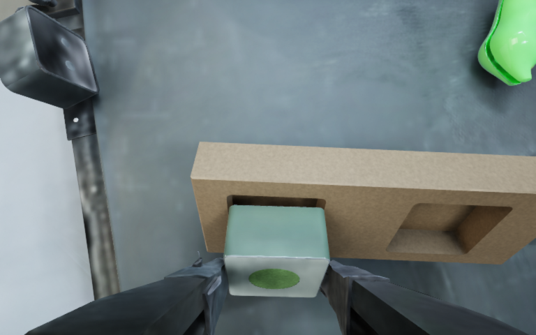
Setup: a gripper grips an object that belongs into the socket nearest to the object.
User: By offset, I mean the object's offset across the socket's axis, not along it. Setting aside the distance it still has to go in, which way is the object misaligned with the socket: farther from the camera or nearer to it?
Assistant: Farther
